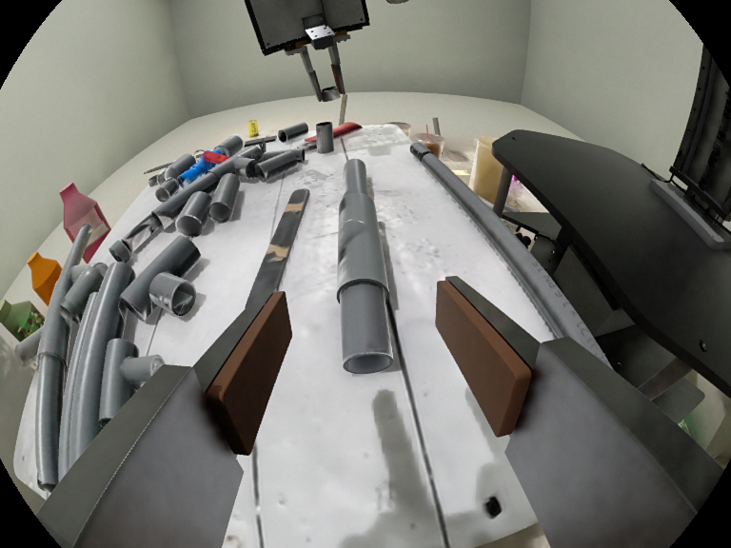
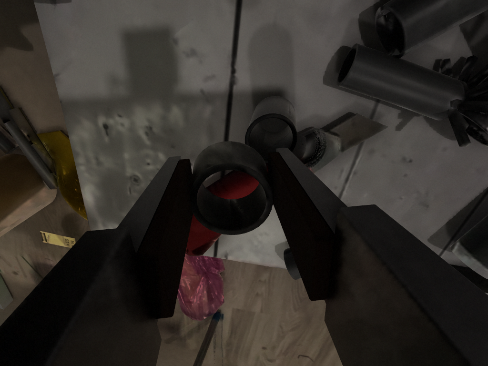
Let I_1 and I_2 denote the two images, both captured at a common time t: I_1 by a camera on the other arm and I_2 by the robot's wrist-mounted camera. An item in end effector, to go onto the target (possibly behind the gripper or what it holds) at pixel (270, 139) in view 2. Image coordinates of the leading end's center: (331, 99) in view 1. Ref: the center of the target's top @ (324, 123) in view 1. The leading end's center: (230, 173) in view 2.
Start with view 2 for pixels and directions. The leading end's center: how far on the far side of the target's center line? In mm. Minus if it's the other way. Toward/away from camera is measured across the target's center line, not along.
2.1
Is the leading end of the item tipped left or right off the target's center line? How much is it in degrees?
left, 10.4 degrees
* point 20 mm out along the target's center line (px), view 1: (322, 111)
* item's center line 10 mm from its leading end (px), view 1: (329, 93)
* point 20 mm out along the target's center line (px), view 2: (270, 156)
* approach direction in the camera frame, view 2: [0.10, -0.49, 0.86]
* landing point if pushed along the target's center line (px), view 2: (241, 138)
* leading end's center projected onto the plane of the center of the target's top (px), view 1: (333, 122)
